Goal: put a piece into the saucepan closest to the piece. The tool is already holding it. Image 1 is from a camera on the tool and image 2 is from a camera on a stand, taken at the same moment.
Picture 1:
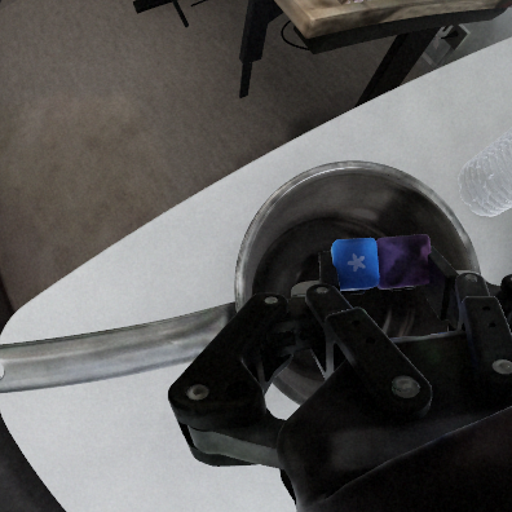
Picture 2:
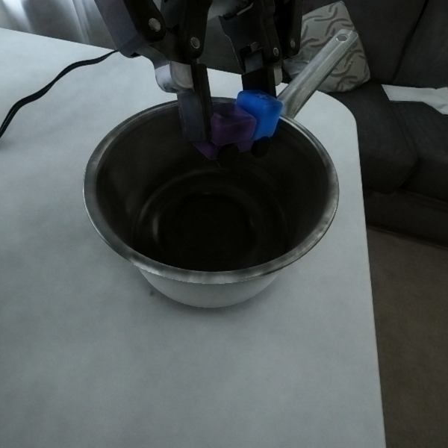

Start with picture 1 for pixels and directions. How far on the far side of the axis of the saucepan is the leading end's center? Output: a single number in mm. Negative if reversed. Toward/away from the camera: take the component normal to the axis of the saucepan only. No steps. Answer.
-3.0
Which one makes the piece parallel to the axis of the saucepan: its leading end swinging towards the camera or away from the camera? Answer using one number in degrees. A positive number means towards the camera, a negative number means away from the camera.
+14
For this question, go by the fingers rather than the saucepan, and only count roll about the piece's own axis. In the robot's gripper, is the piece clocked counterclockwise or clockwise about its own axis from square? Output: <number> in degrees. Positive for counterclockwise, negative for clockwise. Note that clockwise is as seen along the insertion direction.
+1
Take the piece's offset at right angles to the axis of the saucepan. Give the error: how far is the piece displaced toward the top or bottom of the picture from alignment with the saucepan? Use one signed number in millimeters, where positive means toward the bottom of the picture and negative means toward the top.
-9.9 mm
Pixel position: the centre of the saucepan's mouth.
[377, 286]
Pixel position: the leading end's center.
[373, 268]
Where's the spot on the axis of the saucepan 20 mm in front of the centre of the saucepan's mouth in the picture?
[393, 281]
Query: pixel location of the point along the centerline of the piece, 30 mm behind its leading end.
[384, 260]
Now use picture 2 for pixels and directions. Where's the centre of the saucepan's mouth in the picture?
[214, 157]
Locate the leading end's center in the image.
[231, 152]
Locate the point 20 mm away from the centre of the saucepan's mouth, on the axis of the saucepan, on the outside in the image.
[215, 133]
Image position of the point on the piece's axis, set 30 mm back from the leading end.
[243, 106]
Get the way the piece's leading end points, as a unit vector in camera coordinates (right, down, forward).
[-0.22, 0.81, 0.54]
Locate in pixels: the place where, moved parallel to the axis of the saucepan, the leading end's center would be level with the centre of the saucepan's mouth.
[230, 162]
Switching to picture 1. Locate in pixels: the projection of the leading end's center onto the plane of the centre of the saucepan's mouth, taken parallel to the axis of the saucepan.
[367, 271]
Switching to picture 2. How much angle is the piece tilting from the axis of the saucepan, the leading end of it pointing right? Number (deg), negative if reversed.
-9
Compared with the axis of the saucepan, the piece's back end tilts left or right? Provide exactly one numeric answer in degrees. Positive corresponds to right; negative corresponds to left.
+9
